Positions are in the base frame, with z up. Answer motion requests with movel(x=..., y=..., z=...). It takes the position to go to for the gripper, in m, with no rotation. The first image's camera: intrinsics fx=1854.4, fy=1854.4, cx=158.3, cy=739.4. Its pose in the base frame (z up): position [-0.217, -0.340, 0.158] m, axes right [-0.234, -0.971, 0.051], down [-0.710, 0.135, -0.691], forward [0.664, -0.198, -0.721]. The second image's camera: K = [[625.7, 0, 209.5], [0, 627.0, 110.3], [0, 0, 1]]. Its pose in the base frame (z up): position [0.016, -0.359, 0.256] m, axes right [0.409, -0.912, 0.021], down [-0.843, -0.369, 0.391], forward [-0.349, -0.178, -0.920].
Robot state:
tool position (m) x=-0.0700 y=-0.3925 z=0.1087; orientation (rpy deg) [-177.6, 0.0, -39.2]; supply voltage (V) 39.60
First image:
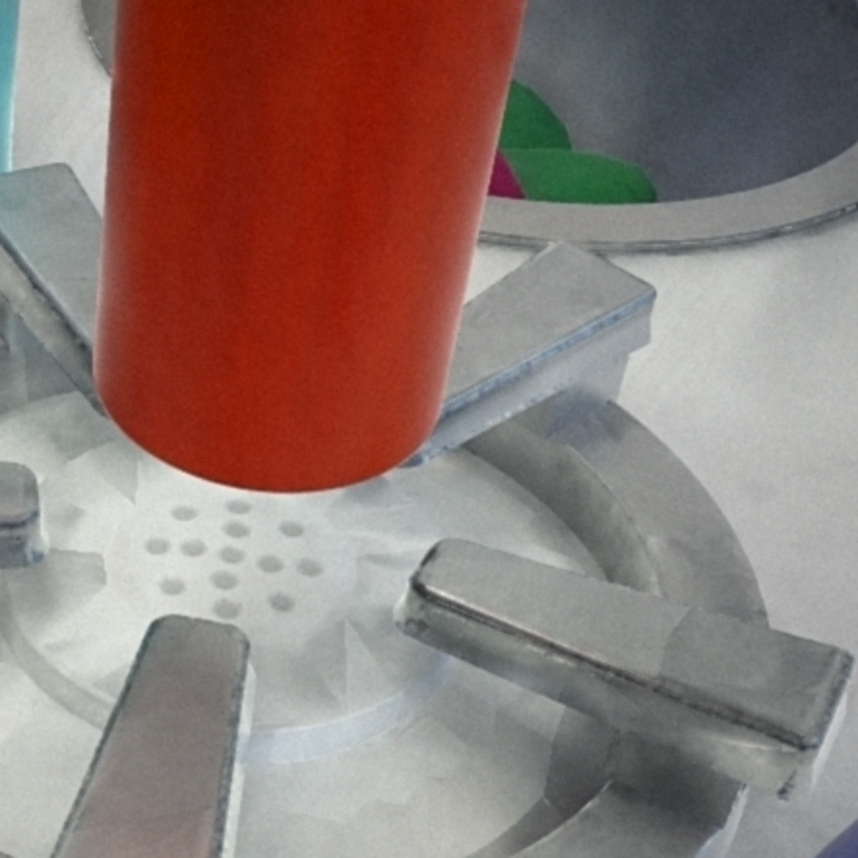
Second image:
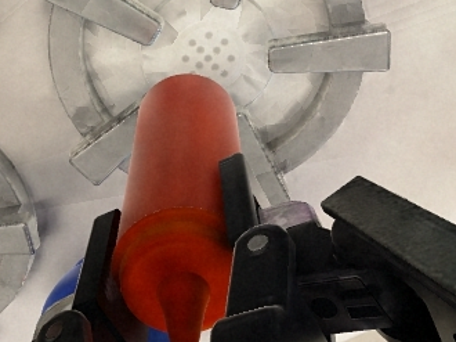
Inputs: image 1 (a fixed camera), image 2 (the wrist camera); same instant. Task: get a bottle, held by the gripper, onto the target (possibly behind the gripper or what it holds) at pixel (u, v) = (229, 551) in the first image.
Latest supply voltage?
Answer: 39.60 V

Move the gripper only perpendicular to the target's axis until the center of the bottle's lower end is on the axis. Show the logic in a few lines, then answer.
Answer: Now at x=-0.0700 y=-0.3925 z=0.1087
Move by x=0.0141 y=-0.0027 z=0.0000
x: -0.0700 + 0.0141 = -0.0559
y: -0.3925 - 0.0027 = -0.3952
z: 0.1087 + 0.0000 = 0.1087
Answer: movel(x=-0.0559, y=-0.3952, z=0.1087)
